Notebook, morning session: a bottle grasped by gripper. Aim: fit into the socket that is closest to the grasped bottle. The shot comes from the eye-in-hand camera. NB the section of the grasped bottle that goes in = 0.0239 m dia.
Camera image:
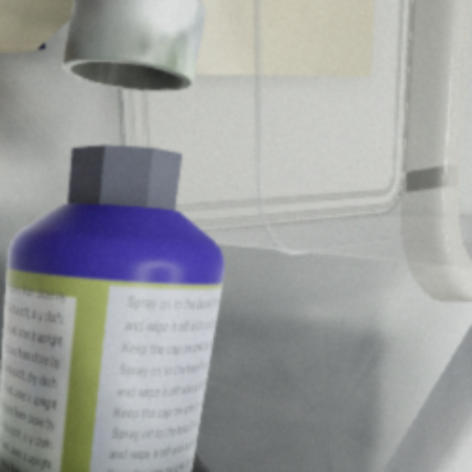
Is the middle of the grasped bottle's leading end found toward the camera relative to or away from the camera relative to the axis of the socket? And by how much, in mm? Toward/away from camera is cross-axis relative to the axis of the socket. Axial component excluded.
Toward, 14.1 mm
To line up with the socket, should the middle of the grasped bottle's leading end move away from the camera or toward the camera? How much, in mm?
Away, 14.1 mm
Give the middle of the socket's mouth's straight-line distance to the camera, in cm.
16.7 cm
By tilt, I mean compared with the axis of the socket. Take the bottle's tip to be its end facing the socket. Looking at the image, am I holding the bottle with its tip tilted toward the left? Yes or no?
Yes
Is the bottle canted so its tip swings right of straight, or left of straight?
Left
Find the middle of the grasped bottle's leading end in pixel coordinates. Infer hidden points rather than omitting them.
(125, 153)
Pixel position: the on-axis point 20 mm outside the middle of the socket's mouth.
(110, 166)
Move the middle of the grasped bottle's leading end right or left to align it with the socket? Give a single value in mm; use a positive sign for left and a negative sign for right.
+2.9
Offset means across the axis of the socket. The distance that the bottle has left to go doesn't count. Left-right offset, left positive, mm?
-2.9 mm
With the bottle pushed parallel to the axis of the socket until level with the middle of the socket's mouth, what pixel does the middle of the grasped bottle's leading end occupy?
(141, 64)
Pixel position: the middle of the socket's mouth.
(126, 76)
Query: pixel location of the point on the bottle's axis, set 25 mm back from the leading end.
(113, 267)
